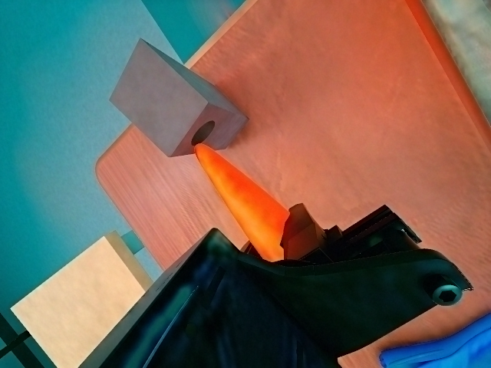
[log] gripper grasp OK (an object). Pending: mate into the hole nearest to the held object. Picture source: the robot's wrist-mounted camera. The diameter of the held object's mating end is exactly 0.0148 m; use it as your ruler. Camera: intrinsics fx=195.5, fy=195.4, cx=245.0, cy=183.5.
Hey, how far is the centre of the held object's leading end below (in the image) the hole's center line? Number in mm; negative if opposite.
7
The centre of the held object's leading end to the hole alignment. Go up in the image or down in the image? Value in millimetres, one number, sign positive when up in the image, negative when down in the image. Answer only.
7
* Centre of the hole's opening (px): (203, 133)
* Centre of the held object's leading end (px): (196, 145)
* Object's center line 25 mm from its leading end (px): (225, 177)
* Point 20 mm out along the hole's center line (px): (228, 157)
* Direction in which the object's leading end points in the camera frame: [-0.67, -0.74, 0.04]
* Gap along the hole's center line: 2 mm
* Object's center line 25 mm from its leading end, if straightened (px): (228, 175)
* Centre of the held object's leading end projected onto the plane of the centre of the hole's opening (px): (193, 142)
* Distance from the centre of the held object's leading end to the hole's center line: 8 mm
